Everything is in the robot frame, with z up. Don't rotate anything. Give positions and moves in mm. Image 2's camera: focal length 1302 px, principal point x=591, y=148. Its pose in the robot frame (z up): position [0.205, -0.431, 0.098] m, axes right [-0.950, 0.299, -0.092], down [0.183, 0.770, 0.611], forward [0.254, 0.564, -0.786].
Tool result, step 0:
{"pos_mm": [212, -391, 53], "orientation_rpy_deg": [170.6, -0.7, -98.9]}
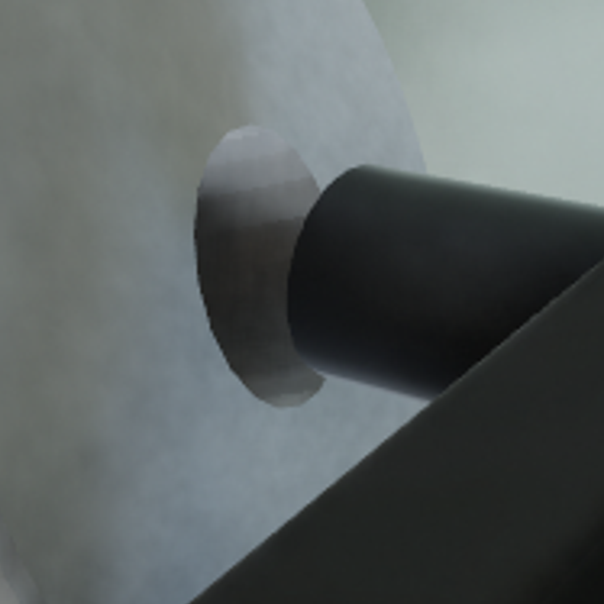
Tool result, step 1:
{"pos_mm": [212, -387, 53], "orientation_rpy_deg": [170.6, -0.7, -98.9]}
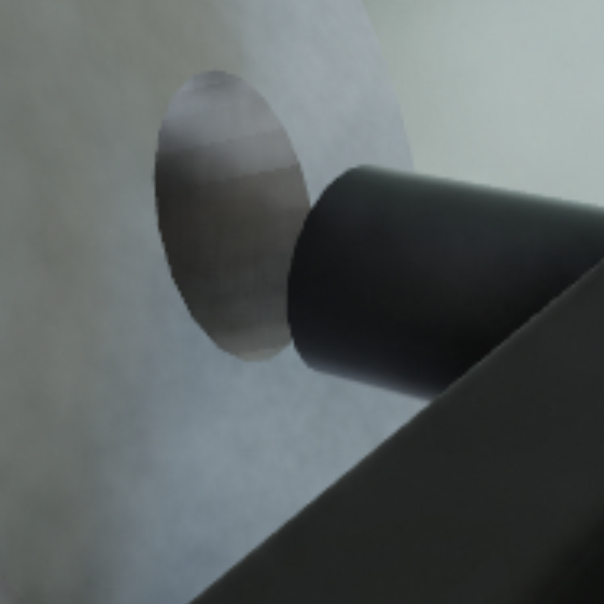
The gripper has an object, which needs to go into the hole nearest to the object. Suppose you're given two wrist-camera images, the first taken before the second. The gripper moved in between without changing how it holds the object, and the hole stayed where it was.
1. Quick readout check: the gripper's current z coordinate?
53 mm
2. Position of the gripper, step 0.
[212, -391, 53]
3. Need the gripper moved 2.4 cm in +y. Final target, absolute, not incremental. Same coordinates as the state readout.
[212, -363, 53]
